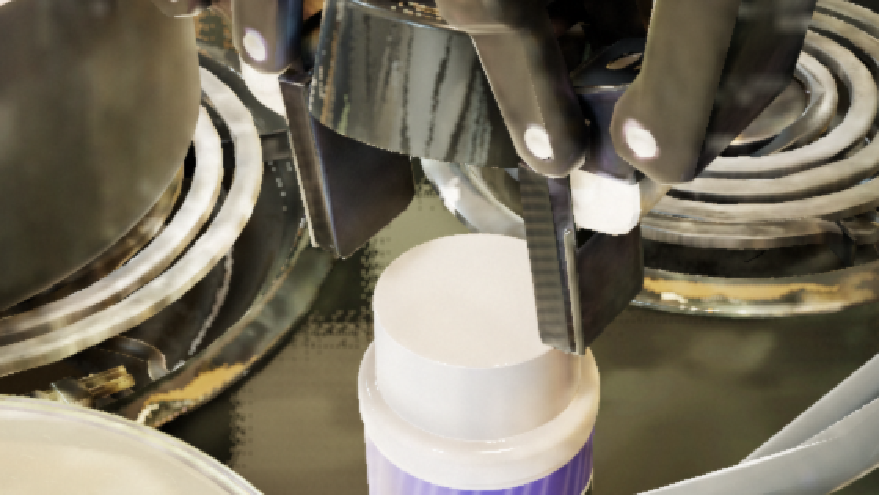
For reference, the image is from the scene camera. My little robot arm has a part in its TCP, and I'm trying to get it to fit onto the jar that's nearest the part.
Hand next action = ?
Tilt the part's tail end 10 degrees left and 19 degrees towards the camera, pivoting on its leading end. Move the part 5.4 mm right and 11.4 mm away from the camera. Then slide it straight on.
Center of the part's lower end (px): [444, 126]
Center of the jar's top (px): [477, 295]
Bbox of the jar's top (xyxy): [372, 232, 583, 364]
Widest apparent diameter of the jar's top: 210 px
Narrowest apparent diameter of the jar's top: 132 px
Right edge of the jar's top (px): [584, 294]
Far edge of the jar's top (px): [476, 232]
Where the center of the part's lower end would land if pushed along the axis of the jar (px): [448, 336]
